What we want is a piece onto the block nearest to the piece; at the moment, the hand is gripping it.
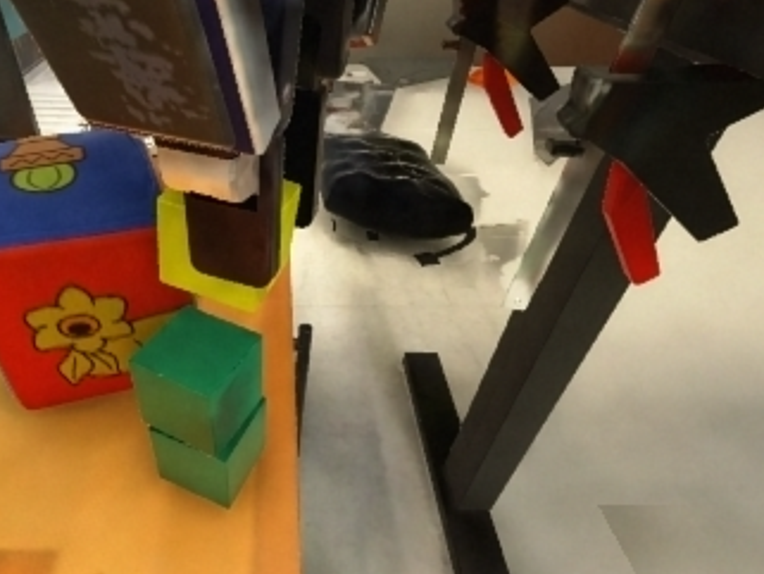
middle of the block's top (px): [196, 346]
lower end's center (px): [227, 270]
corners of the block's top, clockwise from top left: [125, 358], [186, 303], [264, 334], [209, 398]
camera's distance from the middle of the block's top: 15.1 cm
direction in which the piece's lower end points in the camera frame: [-0.13, 0.72, 0.68]
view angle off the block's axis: 46°
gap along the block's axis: 17 mm
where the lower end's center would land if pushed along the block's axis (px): [229, 314]

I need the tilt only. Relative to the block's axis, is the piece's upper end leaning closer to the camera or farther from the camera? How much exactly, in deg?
closer, 3°

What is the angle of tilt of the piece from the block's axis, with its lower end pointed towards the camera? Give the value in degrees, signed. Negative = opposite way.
-3

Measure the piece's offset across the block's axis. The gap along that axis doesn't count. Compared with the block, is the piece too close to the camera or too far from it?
Too far

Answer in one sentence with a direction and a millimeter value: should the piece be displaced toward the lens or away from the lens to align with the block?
It should be displaced 13 mm toward the lens.

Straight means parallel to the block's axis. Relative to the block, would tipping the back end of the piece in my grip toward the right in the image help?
No

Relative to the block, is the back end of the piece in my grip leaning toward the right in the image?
Yes

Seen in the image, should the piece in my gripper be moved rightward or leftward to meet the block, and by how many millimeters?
Leftward, 11 mm

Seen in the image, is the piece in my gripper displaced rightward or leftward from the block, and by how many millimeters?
Rightward, 11 mm

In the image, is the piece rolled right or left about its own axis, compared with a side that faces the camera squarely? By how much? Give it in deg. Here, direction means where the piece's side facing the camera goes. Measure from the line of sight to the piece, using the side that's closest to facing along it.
left, 22°

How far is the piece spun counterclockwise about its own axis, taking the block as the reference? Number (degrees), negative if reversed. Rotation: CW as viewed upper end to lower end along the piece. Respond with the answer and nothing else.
+8

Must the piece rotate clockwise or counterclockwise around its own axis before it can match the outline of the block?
clockwise
